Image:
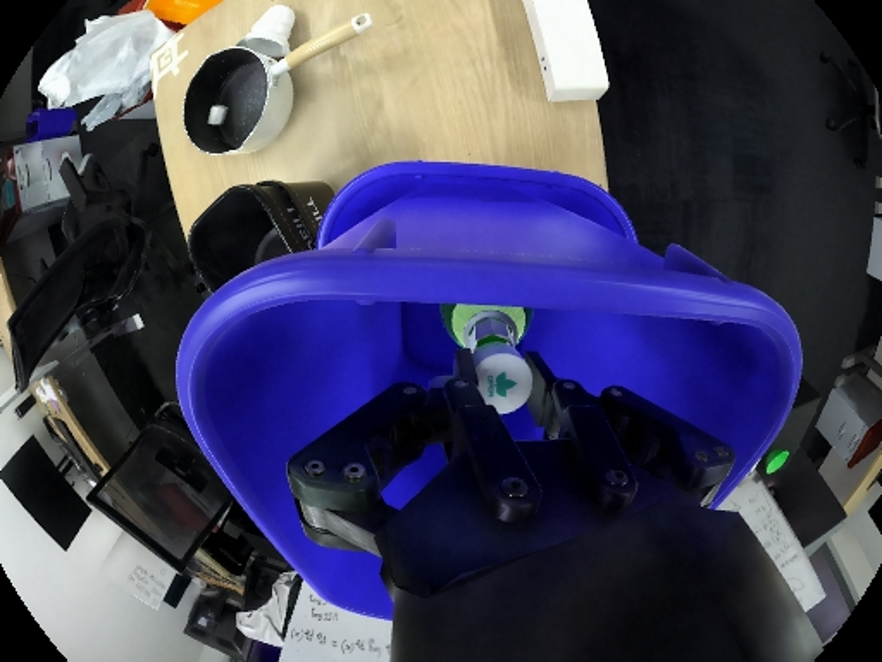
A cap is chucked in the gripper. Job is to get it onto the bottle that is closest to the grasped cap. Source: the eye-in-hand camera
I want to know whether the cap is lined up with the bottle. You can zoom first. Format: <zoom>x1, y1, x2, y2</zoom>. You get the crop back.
<zoom>430, 280, 610, 460</zoom>
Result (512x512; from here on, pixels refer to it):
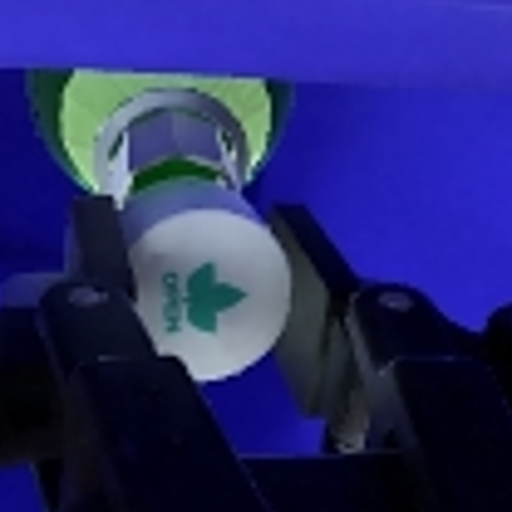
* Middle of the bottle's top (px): x=177, y=208

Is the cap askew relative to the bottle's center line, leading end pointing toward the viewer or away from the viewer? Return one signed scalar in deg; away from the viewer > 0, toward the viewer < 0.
15

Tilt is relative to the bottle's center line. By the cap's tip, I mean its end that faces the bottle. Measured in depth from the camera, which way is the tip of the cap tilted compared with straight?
Away from the camera
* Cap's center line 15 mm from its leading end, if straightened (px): x=189, y=308

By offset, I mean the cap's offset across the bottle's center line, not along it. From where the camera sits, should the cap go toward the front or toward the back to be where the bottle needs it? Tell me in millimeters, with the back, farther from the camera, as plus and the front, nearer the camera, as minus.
-2.3 mm
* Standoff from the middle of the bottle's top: 13.6 mm
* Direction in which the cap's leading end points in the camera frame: [0.00, -0.20, 0.98]
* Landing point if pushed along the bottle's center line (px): x=179, y=218
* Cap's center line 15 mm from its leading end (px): x=197, y=286

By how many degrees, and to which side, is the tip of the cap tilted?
7° to the left

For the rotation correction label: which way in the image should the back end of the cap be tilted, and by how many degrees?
Left, 7°
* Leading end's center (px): x=183, y=258
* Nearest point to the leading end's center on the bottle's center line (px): x=181, y=247
